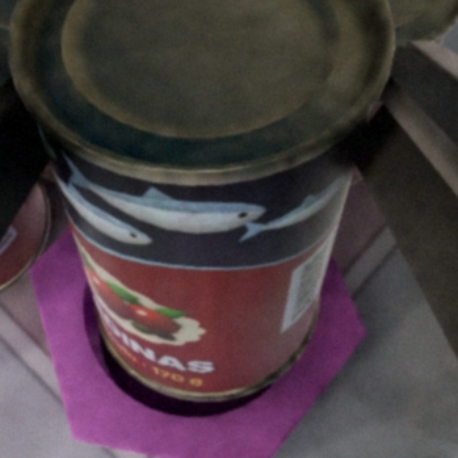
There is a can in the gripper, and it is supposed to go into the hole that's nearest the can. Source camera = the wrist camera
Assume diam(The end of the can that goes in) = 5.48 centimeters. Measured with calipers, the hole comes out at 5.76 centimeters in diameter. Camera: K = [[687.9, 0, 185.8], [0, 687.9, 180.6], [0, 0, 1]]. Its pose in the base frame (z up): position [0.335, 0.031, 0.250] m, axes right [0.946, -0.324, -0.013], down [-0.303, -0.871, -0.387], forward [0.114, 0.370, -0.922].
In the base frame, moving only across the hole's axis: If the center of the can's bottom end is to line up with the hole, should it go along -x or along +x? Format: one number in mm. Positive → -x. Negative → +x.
2.8
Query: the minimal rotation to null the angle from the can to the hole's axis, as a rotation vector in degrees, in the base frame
[12, -3, 0]
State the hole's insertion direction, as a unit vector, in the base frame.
[0.00, 0.00, -1.00]
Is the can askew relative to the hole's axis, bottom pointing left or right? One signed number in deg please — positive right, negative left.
1
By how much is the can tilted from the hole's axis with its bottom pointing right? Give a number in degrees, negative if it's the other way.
1
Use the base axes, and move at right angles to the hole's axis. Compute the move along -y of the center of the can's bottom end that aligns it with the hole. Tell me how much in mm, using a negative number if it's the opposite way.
-1.0
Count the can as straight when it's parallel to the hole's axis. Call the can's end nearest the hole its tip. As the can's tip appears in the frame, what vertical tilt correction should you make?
Tip tilted up
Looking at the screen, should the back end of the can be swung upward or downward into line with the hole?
downward
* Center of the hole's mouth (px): (194, 299)
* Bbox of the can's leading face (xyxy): [96, 198, 318, 402]
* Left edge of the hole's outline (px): (82, 300)
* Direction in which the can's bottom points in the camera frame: [0.03, 0.58, 0.82]
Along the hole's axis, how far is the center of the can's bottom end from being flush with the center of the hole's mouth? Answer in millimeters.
Can't tell exactly from nearly end-on: roughly 5 to 24 mm. A look from the side would settle it.
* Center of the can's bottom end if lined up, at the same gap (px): (193, 291)
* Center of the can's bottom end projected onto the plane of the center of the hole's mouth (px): (205, 299)
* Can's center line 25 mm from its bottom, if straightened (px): (207, 263)
